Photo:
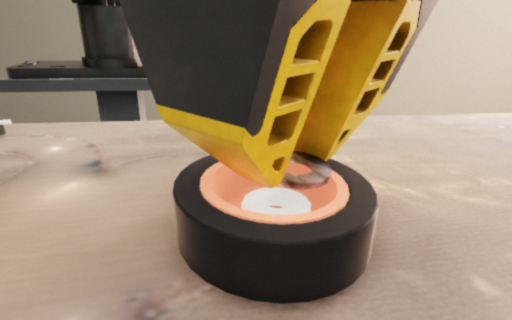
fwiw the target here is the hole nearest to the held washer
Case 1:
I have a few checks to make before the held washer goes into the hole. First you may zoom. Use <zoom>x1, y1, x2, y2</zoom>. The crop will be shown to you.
<zoom>140, 10, 450, 320</zoom>
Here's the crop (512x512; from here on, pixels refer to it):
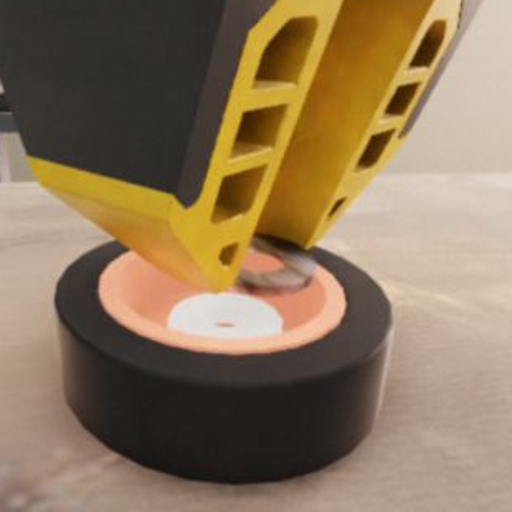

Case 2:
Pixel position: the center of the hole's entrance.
(220, 282)

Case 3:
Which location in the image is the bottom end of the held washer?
(255, 265)

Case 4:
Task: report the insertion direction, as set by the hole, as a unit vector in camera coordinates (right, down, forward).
[-0.02, 0.93, 0.37]

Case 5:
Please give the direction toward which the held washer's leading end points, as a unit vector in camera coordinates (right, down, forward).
[-0.07, 0.90, 0.43]

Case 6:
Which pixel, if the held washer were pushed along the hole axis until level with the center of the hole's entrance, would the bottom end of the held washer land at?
(255, 271)

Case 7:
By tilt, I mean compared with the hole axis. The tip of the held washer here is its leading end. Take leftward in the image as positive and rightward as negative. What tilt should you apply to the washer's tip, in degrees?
-3.2°

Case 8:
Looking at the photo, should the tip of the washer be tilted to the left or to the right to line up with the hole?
To the right.

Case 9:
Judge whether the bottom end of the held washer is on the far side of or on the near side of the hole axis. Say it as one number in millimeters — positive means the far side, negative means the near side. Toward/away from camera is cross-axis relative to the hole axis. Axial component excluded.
6.4

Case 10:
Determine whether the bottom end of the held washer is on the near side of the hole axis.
no

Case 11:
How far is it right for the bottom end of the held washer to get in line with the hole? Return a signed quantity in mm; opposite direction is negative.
-7.2

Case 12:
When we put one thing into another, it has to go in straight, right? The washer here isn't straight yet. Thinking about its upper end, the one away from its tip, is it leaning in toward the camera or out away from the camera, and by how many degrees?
In toward the camera, 3.5 degrees.

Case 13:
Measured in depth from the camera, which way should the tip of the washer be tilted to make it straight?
Toward the camera
